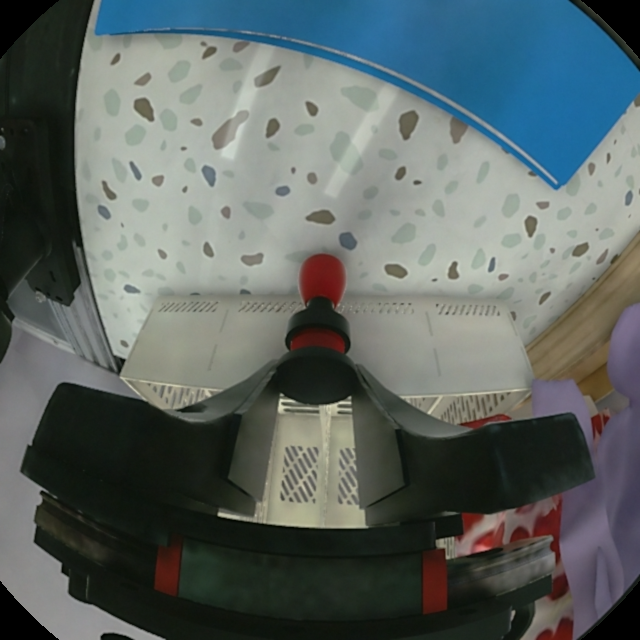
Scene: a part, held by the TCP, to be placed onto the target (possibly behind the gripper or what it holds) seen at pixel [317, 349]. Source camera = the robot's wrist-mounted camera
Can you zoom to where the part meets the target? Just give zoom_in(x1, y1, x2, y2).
zoom_in(250, 290, 400, 440)
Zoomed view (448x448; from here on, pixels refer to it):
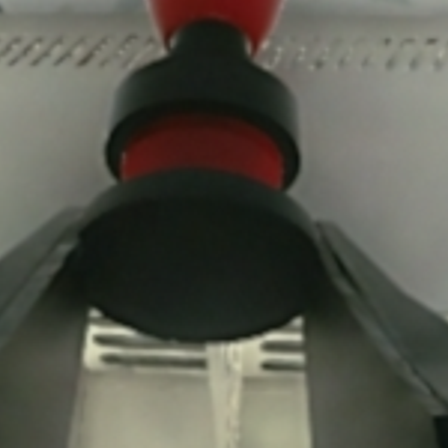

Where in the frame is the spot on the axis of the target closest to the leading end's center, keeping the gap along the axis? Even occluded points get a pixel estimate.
(192, 289)

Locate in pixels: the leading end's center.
(197, 248)

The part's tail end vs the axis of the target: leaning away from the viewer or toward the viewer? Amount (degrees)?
toward, 7°

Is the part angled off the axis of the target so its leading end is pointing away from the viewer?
yes

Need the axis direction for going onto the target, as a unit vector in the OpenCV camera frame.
[0.05, -0.76, 0.65]

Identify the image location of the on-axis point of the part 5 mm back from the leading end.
(196, 273)

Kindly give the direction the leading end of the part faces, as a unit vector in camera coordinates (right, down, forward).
[0.04, -0.67, 0.75]

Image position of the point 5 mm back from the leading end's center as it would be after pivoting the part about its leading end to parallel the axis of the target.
(196, 275)

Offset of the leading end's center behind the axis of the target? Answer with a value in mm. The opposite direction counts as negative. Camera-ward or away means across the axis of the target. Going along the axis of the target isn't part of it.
-14.6

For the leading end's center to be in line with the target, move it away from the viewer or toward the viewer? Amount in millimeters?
away, 14.6 mm

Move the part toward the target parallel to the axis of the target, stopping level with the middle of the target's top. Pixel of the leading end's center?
(206, 132)

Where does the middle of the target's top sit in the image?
(201, 178)

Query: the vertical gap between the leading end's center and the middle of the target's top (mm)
24.1 mm
